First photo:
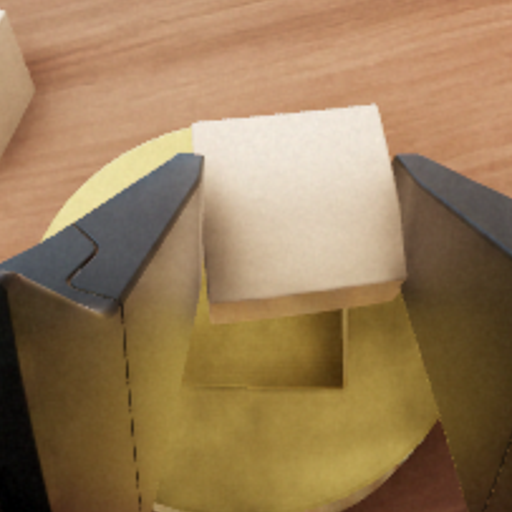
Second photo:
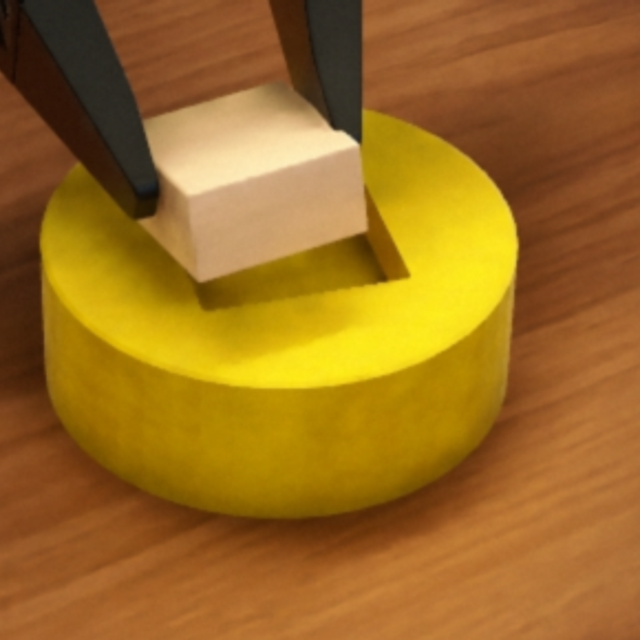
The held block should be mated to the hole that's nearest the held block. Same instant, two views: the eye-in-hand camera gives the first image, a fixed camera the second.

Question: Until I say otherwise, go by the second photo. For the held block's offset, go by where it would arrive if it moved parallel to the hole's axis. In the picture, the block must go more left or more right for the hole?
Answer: More right
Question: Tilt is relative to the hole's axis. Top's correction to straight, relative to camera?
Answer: 9° toward the camera.
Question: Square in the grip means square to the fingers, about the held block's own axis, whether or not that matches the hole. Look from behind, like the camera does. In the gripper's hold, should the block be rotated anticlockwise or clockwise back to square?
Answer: It should be rotated clockwise by 7 degrees.
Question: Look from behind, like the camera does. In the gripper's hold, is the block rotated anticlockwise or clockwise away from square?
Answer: It's rotated anticlockwise by 7 degrees.
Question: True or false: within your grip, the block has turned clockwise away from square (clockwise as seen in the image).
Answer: False
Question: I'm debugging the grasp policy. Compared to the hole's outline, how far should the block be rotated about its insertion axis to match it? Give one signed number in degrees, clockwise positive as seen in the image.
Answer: 9°
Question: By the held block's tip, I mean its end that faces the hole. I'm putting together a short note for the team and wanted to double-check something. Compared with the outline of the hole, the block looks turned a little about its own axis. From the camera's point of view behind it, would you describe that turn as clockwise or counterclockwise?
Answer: Counterclockwise
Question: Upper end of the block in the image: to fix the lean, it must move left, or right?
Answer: right
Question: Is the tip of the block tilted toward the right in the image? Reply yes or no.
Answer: yes
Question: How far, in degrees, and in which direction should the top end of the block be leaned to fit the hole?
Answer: 7° to the right
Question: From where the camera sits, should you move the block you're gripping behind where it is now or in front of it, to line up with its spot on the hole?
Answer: Behind
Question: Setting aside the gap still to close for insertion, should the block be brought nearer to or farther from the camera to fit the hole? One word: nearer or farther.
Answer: farther
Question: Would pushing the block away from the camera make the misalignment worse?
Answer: No
